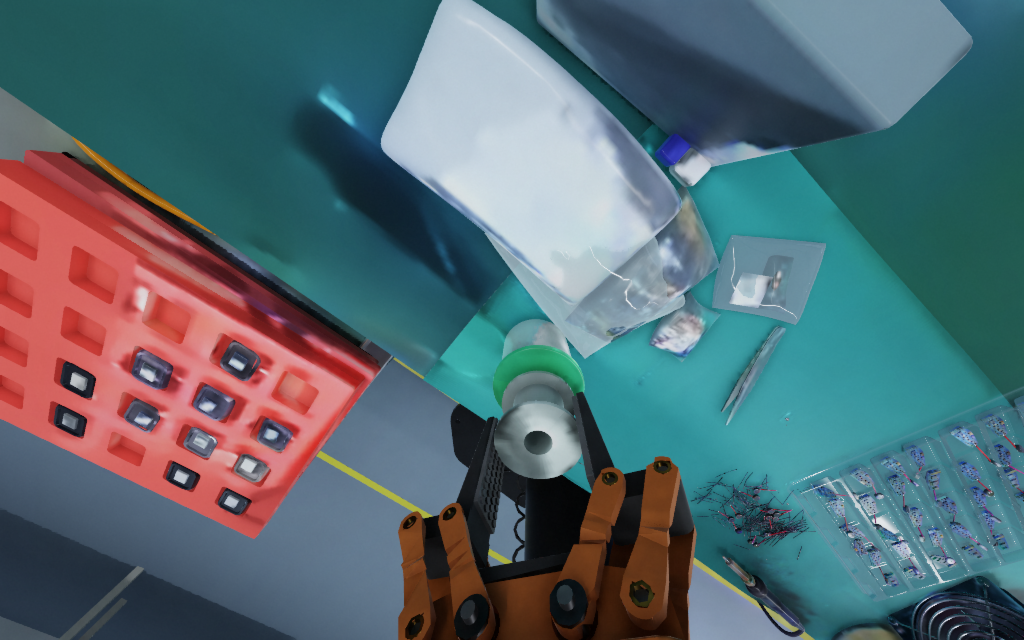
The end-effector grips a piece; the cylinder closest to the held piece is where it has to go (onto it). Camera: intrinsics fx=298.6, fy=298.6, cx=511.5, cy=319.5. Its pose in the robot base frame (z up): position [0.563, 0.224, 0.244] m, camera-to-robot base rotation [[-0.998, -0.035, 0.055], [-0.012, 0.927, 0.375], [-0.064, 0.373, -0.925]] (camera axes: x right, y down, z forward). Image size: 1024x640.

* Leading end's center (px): [538, 403]
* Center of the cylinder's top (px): [538, 388]
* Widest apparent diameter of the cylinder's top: 92 px
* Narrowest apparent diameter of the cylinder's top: 77 px
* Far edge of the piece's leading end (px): [539, 434]
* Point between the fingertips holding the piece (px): [539, 417]
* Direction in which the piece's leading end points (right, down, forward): [0.09, -0.28, 0.96]
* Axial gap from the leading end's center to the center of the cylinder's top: 10.0 mm
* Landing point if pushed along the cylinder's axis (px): [538, 394]
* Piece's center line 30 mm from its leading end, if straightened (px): [539, 435]
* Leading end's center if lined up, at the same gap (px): [538, 397]
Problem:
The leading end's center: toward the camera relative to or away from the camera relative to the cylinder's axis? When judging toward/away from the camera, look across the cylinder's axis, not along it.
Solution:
Away
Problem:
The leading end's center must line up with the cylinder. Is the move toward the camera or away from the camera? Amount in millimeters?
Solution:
Toward, 5.3 mm
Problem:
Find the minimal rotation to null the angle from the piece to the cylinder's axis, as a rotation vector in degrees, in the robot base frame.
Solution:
[-6, -1, 0]
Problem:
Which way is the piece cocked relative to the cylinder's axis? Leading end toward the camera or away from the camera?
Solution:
Away
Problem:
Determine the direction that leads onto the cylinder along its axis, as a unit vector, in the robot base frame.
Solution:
[0.00, 0.00, -1.00]
